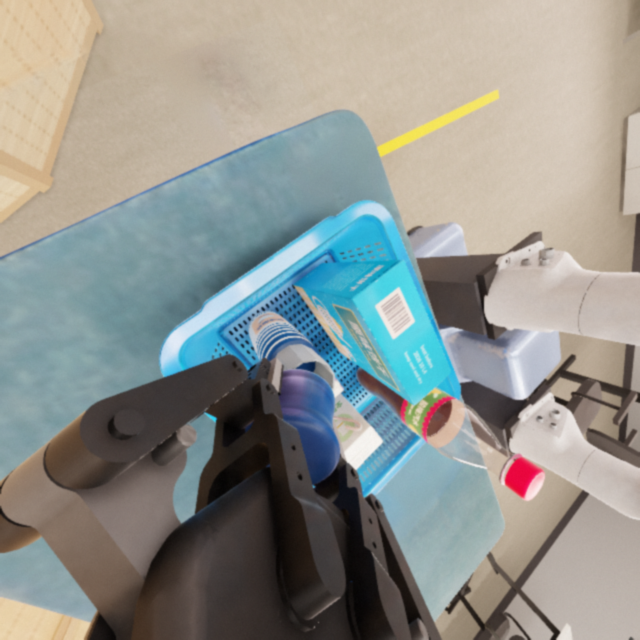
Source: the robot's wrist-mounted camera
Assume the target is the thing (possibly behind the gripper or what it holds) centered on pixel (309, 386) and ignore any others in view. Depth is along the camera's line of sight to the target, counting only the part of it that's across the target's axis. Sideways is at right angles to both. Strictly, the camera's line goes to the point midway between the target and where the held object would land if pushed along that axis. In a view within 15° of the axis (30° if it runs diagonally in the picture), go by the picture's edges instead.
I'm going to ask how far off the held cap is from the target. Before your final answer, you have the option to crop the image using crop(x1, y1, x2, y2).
crop(230, 310, 410, 490)
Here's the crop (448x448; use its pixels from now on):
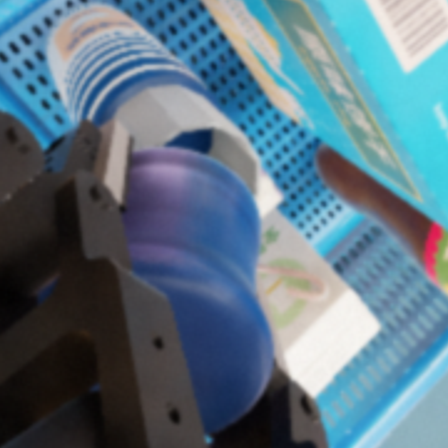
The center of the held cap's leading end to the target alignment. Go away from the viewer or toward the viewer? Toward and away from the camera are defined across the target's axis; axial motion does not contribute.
Away
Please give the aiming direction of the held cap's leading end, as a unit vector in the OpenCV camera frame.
[0.03, -0.37, 0.93]
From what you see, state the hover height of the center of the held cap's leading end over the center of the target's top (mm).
14 mm
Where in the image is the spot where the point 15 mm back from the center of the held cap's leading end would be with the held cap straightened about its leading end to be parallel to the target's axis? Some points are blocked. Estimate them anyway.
(188, 261)
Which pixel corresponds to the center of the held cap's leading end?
(168, 226)
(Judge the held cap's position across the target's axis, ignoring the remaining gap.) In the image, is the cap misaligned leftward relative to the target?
Yes
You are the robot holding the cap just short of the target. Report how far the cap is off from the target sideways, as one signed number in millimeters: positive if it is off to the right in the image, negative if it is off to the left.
-11 mm
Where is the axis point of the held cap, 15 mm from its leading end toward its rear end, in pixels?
(159, 272)
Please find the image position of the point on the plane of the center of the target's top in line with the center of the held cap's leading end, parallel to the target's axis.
(153, 198)
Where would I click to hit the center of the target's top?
(197, 190)
